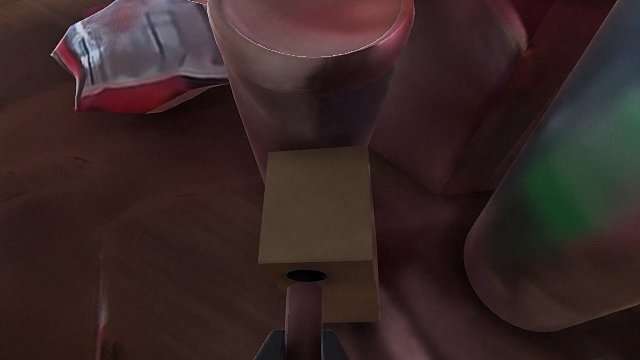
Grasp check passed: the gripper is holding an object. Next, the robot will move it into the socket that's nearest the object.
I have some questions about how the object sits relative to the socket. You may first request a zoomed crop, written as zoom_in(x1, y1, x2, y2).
zoom_in(260, 210, 410, 360)
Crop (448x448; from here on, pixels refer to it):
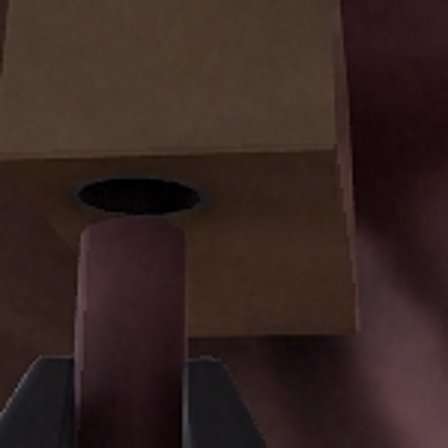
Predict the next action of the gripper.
Swing the object's back end 5.9° away from the camera, pivoting on its leading end. Shift the object 1.6 mm toward the camera. Then slide it straight in.
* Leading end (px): [134, 237]
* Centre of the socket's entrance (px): [139, 197]
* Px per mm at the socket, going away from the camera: 3.2
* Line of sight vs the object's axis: 69.0°
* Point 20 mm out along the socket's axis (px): [131, 425]
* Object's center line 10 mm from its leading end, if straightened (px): [129, 348]
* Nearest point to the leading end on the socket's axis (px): [138, 232]
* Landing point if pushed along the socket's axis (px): [135, 202]
